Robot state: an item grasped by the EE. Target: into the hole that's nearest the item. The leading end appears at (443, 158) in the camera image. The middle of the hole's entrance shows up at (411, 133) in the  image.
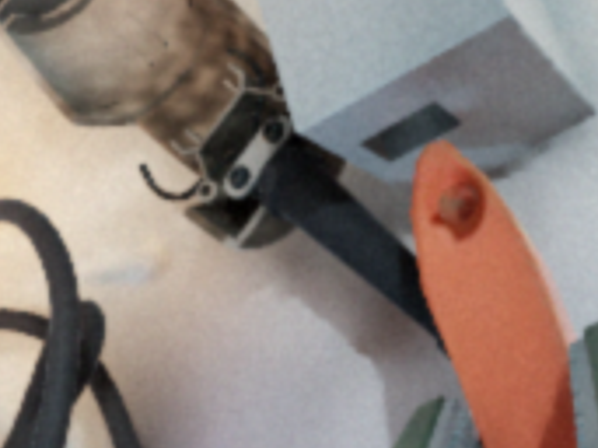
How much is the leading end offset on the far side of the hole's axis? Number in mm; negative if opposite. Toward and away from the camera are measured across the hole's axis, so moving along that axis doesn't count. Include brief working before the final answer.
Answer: Leading end at (443, 158), hole at (411, 133)
Gap along the axis ≈ 7.6 mm
Pushed straight in, it lands at (430, 125)
Its miss has a component of 0.4 px to the near side
Scale that way ≈ 2.24 px/mm
Offset = 0.4 / 2.24 = 0.2 mm
=> -0.2

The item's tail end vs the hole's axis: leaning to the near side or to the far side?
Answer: Near side

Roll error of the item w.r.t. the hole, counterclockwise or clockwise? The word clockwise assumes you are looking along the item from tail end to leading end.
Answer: Clockwise

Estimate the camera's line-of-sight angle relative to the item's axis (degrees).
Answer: 53°
